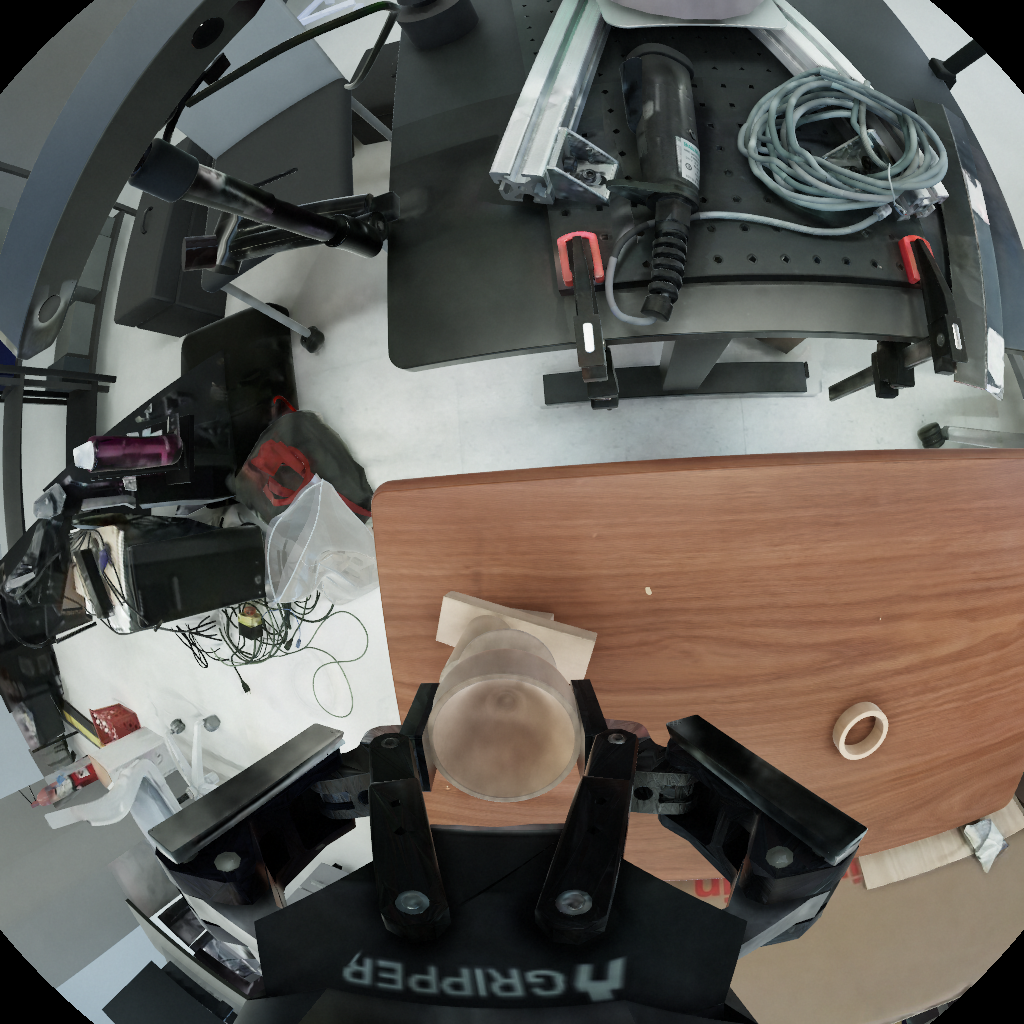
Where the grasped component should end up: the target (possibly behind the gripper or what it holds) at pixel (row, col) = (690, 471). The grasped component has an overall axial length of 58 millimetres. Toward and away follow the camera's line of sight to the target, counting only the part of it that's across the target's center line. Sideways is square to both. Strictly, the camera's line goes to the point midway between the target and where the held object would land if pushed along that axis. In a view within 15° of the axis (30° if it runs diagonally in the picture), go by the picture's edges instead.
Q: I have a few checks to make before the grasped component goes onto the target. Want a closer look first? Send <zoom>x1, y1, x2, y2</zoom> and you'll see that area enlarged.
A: <zoom>380, 560, 620, 800</zoom>
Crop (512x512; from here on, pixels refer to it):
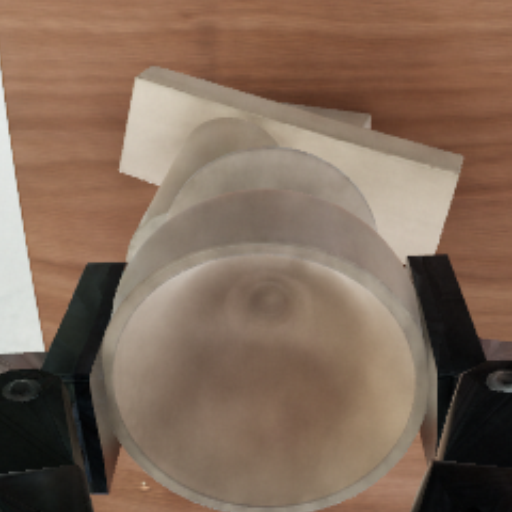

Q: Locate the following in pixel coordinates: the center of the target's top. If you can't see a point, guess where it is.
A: (194, 277)

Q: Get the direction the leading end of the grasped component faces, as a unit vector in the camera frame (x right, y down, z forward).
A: [0.01, -0.02, 1.00]

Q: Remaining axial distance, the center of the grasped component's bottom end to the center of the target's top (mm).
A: 5.6 mm

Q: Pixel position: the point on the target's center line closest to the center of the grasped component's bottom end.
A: (184, 289)

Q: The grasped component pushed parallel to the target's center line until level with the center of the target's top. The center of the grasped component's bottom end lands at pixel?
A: (278, 232)

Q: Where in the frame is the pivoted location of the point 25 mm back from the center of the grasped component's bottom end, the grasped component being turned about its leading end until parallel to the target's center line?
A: (230, 303)

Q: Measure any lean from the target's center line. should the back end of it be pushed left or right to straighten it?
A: left

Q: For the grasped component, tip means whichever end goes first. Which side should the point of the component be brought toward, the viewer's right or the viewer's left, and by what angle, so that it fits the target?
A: The viewer's right, 10°

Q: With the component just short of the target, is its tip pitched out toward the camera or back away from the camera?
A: Back away from the camera

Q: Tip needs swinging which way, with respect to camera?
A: Toward the camera.

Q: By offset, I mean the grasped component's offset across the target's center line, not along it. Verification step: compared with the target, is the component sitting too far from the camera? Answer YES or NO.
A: NO

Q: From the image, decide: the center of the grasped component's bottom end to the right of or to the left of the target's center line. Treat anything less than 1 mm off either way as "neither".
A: Right

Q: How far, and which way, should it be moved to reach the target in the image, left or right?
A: 8.4 mm left
